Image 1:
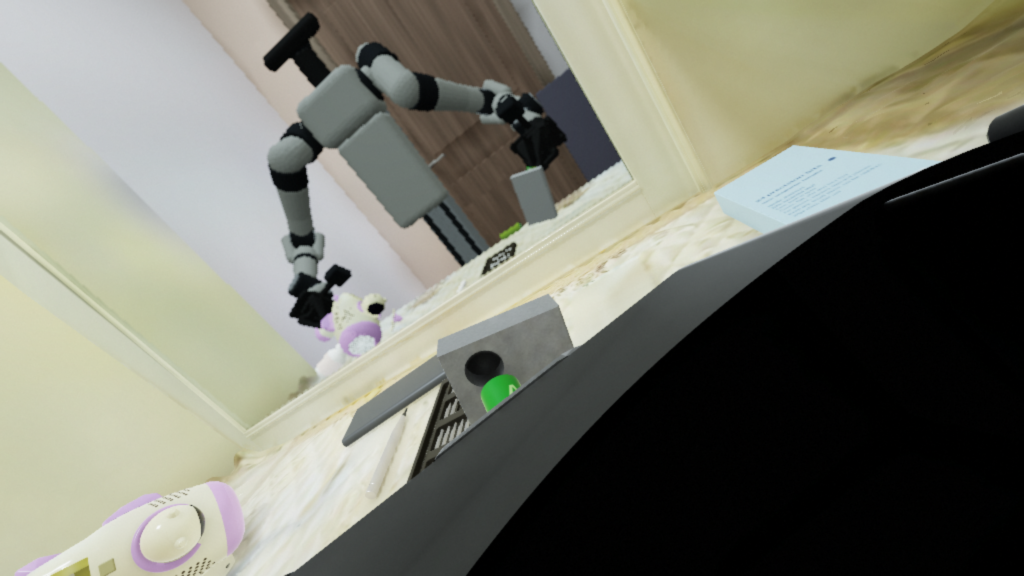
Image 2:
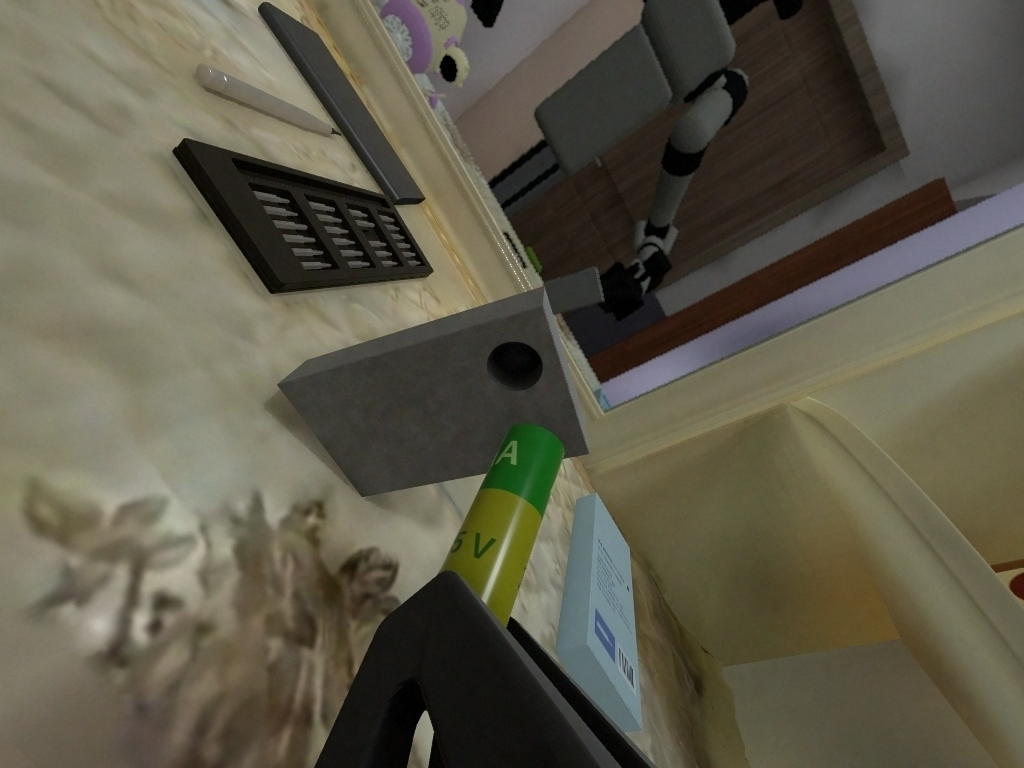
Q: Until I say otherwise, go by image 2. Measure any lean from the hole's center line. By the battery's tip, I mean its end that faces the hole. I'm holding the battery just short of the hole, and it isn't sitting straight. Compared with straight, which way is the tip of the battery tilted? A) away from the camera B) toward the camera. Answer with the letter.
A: B
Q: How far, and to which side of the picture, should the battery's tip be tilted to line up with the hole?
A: 14° to the left
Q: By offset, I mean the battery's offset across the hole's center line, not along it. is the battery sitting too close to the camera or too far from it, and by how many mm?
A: too far from the camera, 1.9 mm
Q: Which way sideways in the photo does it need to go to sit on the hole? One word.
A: left
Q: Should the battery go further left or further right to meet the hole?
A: left
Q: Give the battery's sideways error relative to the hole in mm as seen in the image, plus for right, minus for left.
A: +8.0 mm
